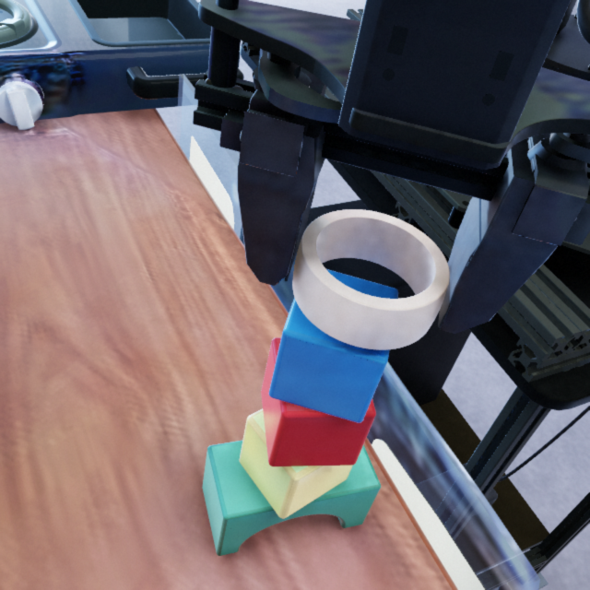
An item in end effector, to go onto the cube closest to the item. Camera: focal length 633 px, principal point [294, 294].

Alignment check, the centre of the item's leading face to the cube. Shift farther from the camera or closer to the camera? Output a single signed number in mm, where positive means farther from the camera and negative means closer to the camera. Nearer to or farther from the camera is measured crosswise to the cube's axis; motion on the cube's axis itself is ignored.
-4.1
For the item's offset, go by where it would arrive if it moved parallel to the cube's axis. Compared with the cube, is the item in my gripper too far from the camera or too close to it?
It's too far from the camera.
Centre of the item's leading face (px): [362, 296]
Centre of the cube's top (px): [344, 308]
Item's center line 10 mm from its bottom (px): [371, 268]
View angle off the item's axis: 50°
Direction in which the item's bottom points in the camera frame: [-0.16, 0.73, 0.66]
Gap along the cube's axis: 2.7 mm
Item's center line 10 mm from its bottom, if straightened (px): [371, 269]
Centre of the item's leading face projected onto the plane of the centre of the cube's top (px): [360, 302]
